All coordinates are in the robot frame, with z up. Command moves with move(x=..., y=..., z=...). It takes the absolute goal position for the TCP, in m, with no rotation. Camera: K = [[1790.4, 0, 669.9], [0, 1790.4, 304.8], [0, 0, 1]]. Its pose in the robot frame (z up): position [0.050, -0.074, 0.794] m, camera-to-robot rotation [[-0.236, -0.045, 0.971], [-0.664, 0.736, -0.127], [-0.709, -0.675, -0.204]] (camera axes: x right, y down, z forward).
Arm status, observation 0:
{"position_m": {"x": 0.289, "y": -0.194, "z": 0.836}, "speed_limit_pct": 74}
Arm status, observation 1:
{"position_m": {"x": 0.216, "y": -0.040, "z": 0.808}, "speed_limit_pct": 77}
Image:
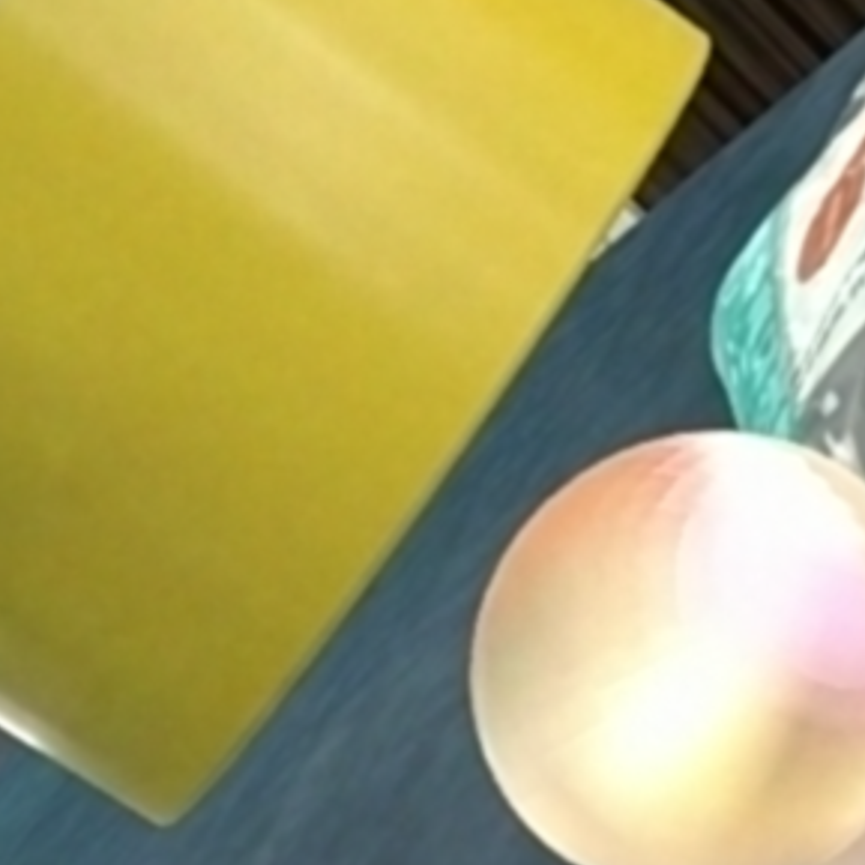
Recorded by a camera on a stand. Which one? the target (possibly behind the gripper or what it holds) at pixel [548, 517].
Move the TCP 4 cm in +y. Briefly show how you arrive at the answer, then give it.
Now at {"x": 0.216, "y": -0.040, "z": 0.808}
Move by {"x": 0.000, "y": 0.040, "z": 0.000}
x: 0.216 + 0.000 = 0.216
y: -0.040 + 0.040 = 0.000
z: 0.808 + 0.000 = 0.808
Answer: move(x=0.216, y=0.000, z=0.808)
